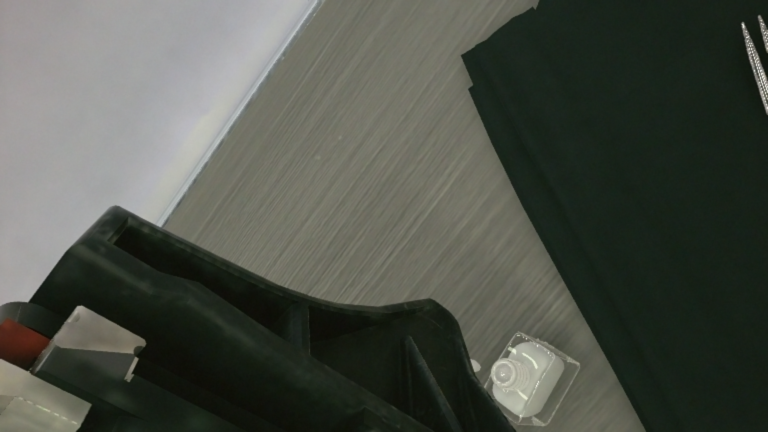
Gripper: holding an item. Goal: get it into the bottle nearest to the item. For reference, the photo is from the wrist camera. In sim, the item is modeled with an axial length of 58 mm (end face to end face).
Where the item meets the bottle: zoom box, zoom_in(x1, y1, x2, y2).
zoom_in(450, 330, 550, 430)
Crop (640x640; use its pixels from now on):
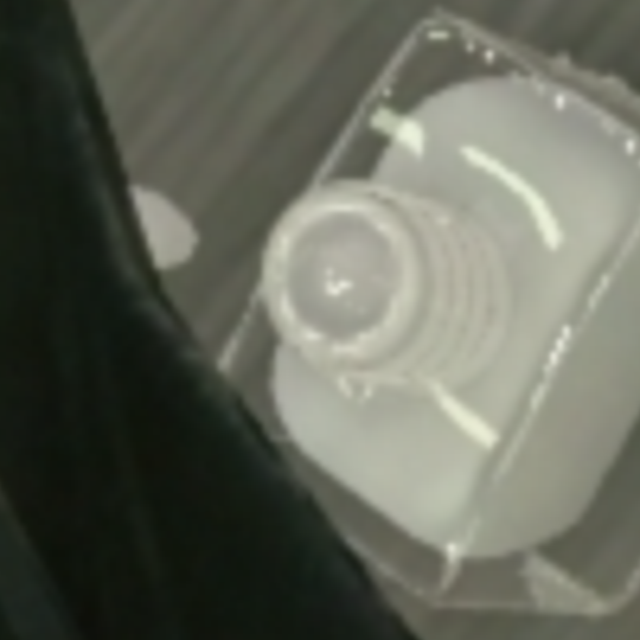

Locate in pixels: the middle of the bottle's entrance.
(337, 275)

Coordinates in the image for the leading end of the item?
(180, 241)

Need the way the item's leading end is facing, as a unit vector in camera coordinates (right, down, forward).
[0.69, 0.33, 0.65]

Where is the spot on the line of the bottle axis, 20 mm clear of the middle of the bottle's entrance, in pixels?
(179, 236)

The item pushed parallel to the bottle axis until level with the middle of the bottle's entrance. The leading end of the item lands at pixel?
(368, 287)

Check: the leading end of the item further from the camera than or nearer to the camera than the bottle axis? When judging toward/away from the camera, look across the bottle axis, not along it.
Nearer

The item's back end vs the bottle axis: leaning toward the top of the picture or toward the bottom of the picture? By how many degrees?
Unclear from this view: probably between 31 deg up and 6 deg down. I'd look again from closer, or from another side.

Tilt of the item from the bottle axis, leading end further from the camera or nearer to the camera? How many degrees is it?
Hard to tell from this view: somewhere between 18 deg nearer and 23 deg further. A closer look or another angle would help.

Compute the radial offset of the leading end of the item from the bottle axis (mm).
2.1 mm
